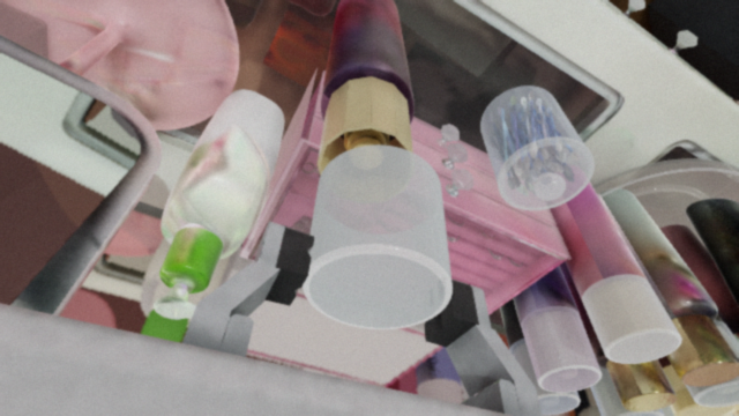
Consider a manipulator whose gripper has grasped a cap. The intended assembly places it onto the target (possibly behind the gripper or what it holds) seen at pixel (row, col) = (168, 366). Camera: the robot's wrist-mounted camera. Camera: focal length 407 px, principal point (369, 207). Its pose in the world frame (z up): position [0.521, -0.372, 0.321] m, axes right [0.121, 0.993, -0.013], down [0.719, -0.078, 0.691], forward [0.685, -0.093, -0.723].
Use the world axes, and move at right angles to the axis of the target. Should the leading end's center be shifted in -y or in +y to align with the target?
-y
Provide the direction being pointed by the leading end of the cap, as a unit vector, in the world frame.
[-0.04, 0.04, -1.00]
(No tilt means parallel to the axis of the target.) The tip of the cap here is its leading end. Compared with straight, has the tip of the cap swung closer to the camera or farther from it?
closer
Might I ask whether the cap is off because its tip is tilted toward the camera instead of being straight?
Yes
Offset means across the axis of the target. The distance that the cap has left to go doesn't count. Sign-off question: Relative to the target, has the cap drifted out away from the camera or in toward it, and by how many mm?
In toward the camera, 3.0 mm
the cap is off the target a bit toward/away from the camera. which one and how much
toward, 3.0 mm
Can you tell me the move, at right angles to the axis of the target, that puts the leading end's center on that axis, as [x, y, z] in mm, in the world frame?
[2.3, -5.8, 0.0]
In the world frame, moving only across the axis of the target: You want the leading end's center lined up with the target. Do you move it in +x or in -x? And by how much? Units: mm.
+x, 2.3 mm
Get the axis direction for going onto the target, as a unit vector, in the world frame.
[0.00, 0.00, -1.00]
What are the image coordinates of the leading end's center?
(379, 194)
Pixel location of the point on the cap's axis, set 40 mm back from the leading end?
(375, 278)
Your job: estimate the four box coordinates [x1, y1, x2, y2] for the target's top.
[317, 125, 414, 204]
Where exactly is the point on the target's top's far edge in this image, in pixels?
(366, 204)
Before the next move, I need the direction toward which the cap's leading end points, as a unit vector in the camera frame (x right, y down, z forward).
[0.05, -0.72, 0.69]
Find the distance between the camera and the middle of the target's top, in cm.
17.9 cm
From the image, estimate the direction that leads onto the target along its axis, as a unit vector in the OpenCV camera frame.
[0.01, -0.69, 0.72]
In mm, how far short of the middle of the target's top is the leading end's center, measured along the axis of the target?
20.3 mm
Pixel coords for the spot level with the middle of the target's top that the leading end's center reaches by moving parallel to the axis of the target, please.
(379, 162)
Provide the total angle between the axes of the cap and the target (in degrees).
3°
